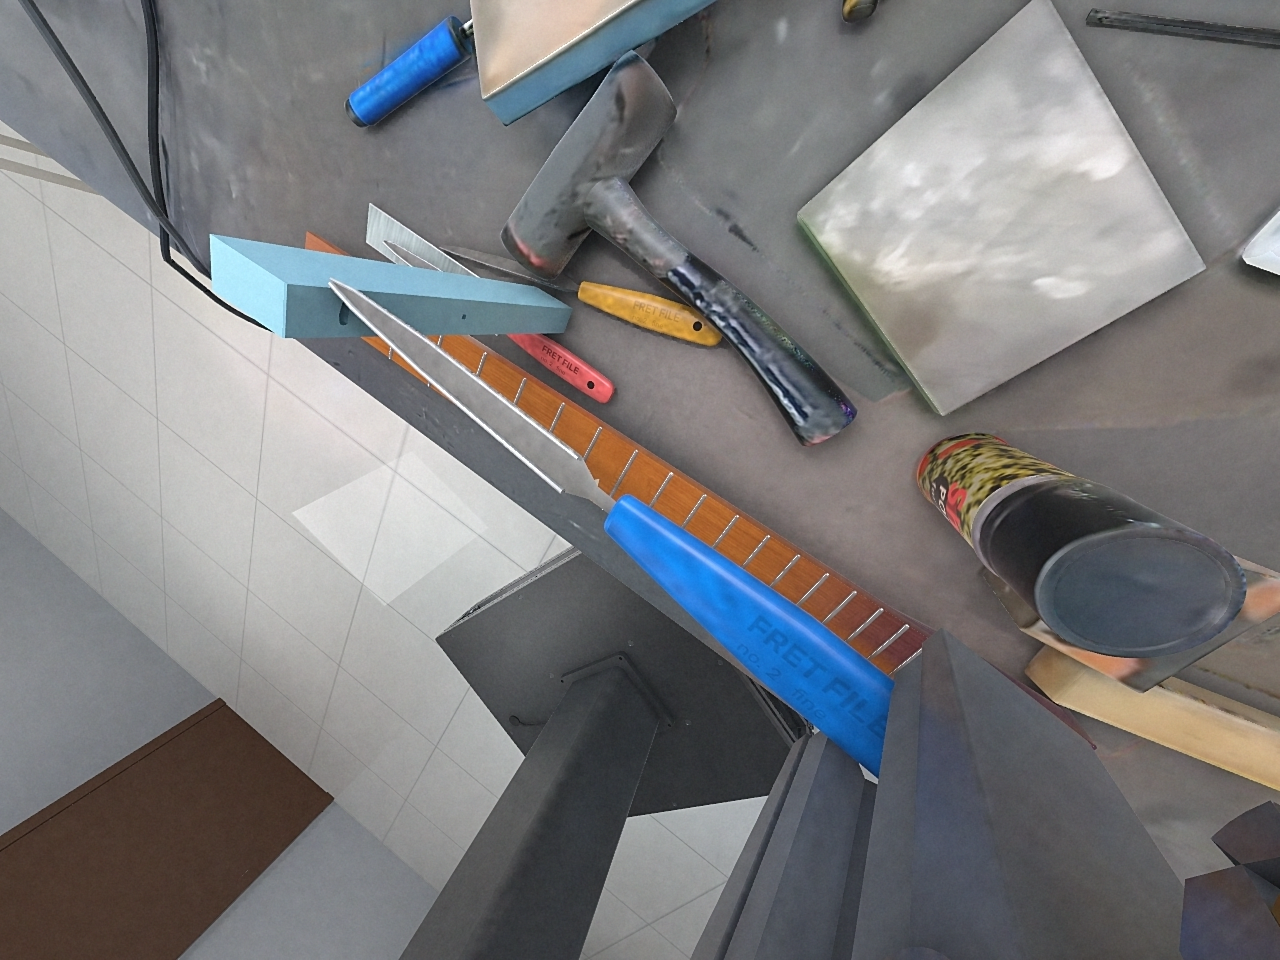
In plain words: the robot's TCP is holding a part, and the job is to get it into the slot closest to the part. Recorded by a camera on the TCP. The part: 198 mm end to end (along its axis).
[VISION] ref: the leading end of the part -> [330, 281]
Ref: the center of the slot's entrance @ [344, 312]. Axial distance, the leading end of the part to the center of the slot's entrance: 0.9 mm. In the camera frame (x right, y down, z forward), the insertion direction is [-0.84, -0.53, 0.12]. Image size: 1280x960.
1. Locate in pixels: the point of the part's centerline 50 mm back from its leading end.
[440, 371]
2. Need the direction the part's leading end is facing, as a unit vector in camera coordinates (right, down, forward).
[-0.76, -0.59, 0.26]
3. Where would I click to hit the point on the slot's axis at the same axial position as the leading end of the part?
[346, 313]
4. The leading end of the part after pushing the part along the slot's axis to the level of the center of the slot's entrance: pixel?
[328, 280]
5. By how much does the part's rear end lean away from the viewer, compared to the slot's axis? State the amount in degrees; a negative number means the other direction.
-8
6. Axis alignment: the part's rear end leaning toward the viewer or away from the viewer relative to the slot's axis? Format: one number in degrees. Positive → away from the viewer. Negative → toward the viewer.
-8
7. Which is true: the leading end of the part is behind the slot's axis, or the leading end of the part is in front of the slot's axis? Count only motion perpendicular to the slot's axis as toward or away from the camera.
in front
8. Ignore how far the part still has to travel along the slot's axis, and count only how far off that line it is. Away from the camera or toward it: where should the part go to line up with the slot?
Away from it
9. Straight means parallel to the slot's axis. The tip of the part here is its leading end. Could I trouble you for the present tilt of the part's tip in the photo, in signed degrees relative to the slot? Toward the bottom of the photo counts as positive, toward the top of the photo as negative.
-5°
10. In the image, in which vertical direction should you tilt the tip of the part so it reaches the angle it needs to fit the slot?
Down
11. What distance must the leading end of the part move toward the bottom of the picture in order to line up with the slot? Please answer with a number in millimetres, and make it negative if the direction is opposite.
6
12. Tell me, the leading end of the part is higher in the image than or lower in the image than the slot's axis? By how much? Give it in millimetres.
higher, 6 mm
